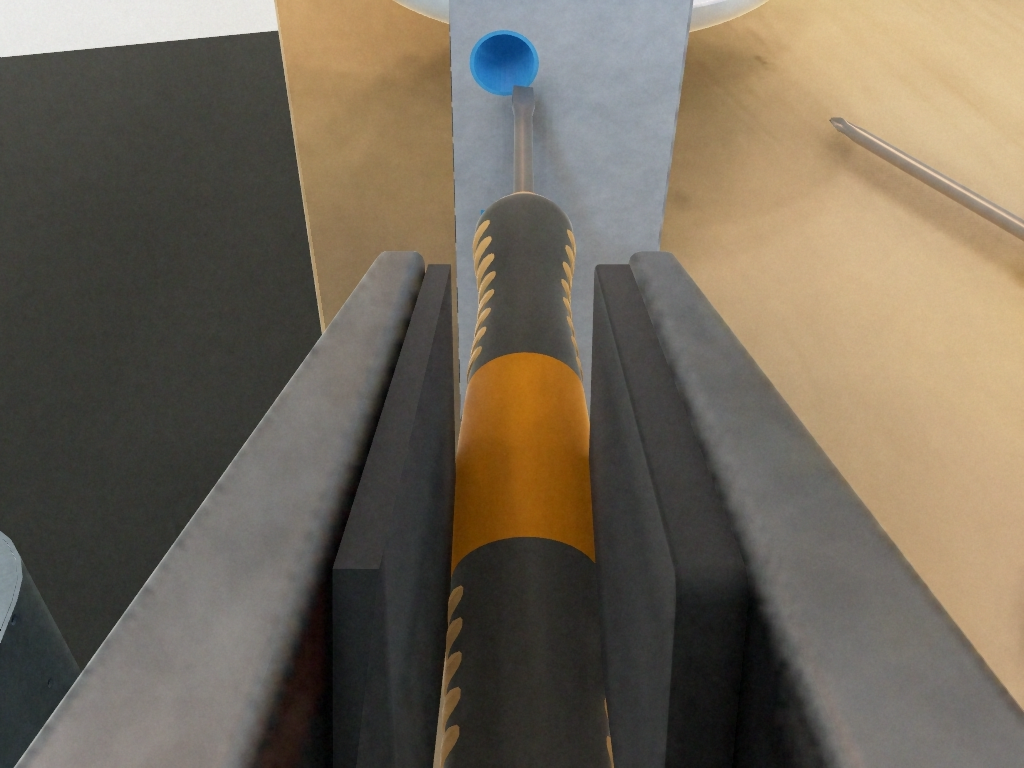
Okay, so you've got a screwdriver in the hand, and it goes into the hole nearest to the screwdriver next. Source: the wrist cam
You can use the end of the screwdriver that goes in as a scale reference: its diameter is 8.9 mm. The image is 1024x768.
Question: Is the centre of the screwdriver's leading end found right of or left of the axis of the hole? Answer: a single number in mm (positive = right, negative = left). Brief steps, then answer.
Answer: Leading end at [523, 88], hole at [504, 63]
Gap along the axis ≈ 3.3 mm
Pushed straight in, it lands at [523, 78]
Its miss has a component of 19.3 px right
Scale that way ≈ 6.23 px/mm
Offset = 19.3 / 6.23 = 3.1 mm
Final answer: +3.1
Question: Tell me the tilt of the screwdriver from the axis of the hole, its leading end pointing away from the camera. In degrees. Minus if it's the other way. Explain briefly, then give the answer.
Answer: Leading end at [523, 88]
50 mm back along its center line: [525, 273]
If it were straight, that would be at [521, 278]
The difference has a component of 5.3 px toward the camera
At about 6.53 px/mm, that's 5.3 / 6.53 = 0.8 mm
Its rear end leans asin(0.8 / 50) = 1° that way, so its leading end points away from the camera
Final answer: +1
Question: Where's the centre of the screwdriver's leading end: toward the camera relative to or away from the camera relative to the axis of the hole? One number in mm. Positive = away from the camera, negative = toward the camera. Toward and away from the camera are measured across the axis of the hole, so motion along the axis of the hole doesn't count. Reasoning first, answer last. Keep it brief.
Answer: Leading end at [523, 88], hole at [504, 63]
Gap along the axis ≈ 3.3 mm
Pushed straight in, it lands at [523, 78]
Its miss has a component of 14.7 px away from the camera
Scale that way ≈ 5.85 px/mm
Offset = 14.7 / 5.85 = 2.5 mm
Final answer: +2.5
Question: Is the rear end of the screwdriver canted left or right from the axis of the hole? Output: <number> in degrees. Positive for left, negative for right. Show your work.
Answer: Leading end at [523, 88]
50 mm back along its center line: [525, 273]
If it were straight, that would be at [521, 278]
The difference has a component of 3.8 px right
At about 8.12 px/mm, that's 3.8 / 8.12 = 0.5 mm
Its rear end leans asin(0.5 / 50) = 1° that way, so its leading end points left
Final answer: -1
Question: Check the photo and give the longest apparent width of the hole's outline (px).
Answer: 61 px
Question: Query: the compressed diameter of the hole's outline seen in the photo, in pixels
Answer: 57 px
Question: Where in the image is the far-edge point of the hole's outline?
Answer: [503, 91]
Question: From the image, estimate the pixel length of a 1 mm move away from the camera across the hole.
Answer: 5.9
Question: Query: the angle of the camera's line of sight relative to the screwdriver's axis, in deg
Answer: 26°
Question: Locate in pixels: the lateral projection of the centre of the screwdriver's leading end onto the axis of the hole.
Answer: [503, 73]
